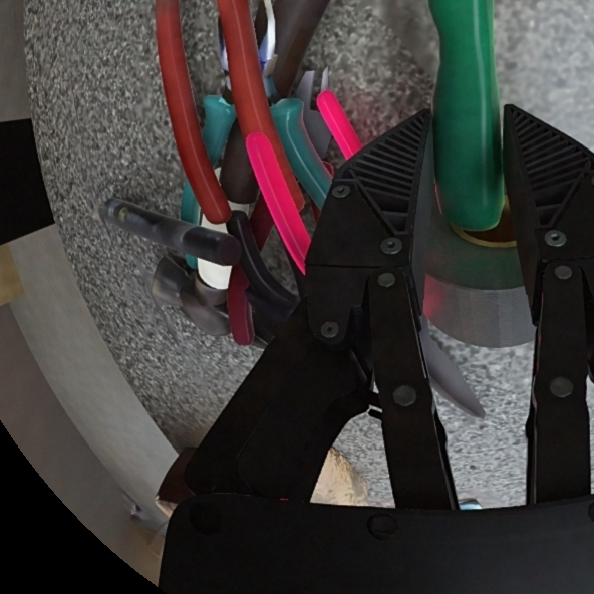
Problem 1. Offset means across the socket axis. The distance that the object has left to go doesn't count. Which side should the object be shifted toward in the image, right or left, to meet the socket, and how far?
Right, 7 mm
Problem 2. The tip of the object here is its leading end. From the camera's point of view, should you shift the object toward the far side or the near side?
The far side
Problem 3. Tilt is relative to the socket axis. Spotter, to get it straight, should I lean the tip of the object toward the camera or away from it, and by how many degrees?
Away from the camera, 12°
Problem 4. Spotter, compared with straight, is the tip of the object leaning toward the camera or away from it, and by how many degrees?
Toward the camera, 12°
